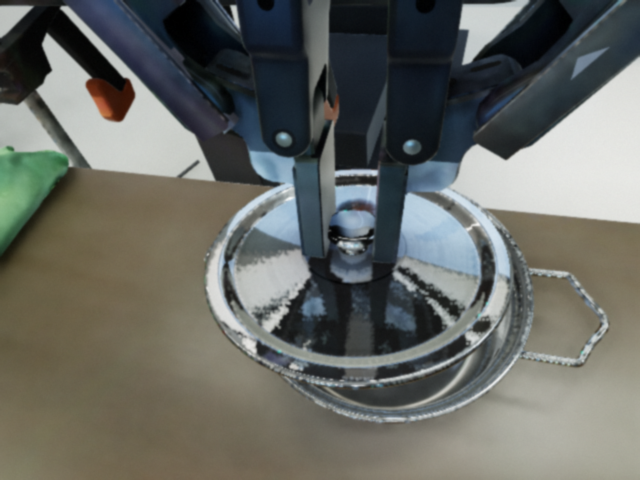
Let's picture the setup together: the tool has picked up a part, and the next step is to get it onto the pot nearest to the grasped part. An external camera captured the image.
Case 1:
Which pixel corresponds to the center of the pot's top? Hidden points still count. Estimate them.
(382, 273)

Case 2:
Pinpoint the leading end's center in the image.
(353, 253)

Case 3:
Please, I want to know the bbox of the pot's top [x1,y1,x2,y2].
[245, 175, 534, 422]

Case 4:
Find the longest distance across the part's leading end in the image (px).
306 px

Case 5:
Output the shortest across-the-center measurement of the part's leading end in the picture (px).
217 px

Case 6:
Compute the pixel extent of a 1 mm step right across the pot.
2.8

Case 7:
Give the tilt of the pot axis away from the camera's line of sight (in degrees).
32°

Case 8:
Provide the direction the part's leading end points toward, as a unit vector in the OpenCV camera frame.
[0.08, 0.75, 0.66]

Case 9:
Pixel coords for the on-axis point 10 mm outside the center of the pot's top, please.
(382, 257)

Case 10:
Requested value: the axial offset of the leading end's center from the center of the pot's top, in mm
12.6 mm

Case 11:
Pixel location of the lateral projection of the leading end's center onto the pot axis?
(382, 253)

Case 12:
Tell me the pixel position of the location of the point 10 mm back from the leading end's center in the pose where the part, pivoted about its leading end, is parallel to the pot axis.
(351, 235)

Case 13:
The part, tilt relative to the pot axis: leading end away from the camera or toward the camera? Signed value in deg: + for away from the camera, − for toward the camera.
-12

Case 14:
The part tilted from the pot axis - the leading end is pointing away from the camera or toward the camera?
toward

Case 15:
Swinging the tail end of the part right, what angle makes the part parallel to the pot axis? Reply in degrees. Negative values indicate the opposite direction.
-1

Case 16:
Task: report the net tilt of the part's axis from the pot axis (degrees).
12°
